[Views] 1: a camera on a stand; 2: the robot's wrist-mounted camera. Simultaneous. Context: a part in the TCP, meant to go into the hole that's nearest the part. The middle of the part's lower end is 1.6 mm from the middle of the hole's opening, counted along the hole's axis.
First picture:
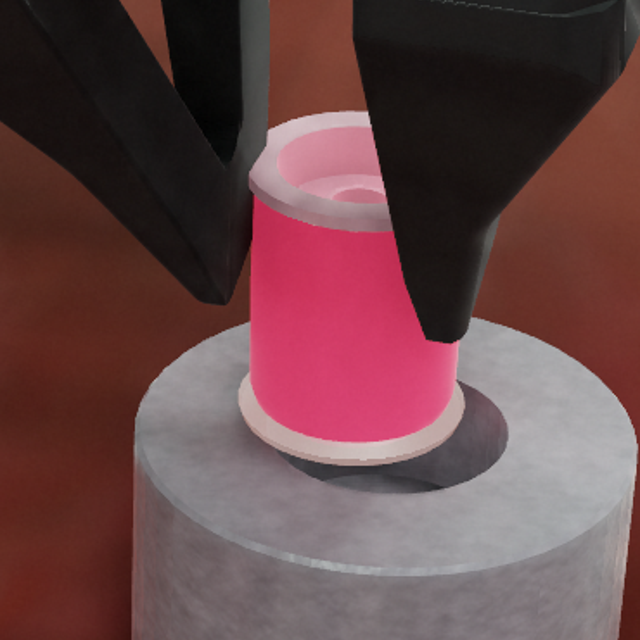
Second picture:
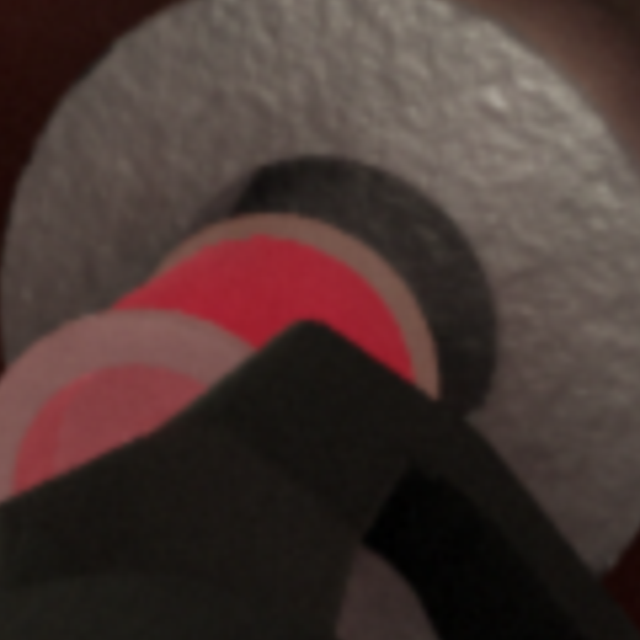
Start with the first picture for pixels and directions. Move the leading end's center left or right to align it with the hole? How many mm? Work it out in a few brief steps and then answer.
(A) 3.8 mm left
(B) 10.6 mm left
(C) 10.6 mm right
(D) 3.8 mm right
Leading end at [351, 406], hole at [387, 427]
Gap along the axis ≈ 1.6 mm
Pushed straight in, it lands at [350, 419]
Its miss has a component of 37.5 px left
Scale that way ≈ 9.94 px/mm
Offset = 37.5 / 9.94 = 3.8 mm
=> D

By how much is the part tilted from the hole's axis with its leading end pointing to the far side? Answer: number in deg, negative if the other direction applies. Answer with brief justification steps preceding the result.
If it were straight, the part would be seen about 58° from end-on
It's seen about 58° from end-on
Its back end leans 58 - 58 = 0°
=> 0

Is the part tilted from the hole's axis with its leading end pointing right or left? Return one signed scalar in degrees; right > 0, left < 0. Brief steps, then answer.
Leading end at [351, 406]
20 mm back along its center line: [359, 232]
If it were straight, that would be at [360, 232]
The difference has a component of 1.3 px left
At about 10.26 px/mm, that's 1.3 / 10.26 = 0.1 mm
Its back end leans asin(0.1 / 20) = 0° that way
=> 0

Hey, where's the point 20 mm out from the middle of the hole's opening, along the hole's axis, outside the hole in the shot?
[398, 254]

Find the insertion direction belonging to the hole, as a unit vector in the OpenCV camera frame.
[-0.07, 0.88, 0.47]

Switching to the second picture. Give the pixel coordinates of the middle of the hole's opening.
[326, 327]

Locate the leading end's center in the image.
[282, 371]

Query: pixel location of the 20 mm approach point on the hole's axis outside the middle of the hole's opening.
[239, 412]

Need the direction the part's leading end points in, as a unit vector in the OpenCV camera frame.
[0.27, -0.06, 0.96]

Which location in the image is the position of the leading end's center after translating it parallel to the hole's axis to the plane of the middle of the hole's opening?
[289, 364]
